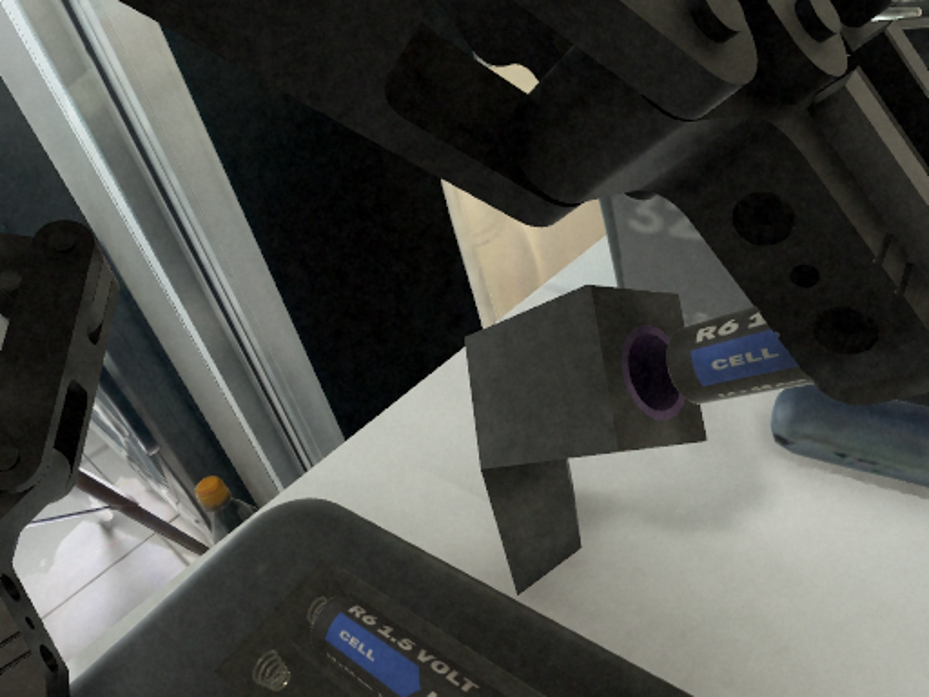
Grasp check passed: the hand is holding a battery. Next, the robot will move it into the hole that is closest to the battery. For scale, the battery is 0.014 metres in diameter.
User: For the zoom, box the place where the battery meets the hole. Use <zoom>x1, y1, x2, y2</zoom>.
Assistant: <zoom>570, 240, 790, 460</zoom>
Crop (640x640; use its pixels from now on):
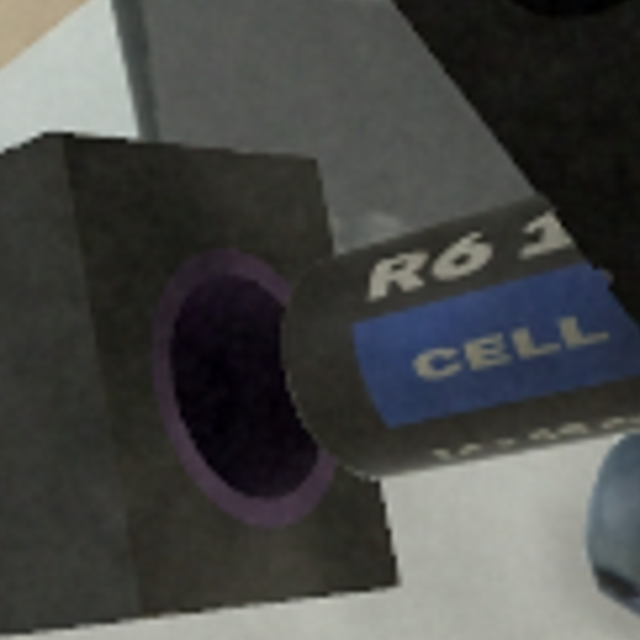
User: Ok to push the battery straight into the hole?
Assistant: Yes. It's lined up and straight, so slide it straight in.
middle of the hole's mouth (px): (249, 385)
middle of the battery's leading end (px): (348, 369)
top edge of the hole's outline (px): (218, 274)
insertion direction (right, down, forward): [-0.56, 0.23, 0.80]
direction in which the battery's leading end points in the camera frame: [-0.56, 0.23, 0.79]
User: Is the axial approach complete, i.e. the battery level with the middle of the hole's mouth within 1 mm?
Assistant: no
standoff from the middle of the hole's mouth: 7.2 mm
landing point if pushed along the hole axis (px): (255, 391)
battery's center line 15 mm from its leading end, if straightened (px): (579, 313)
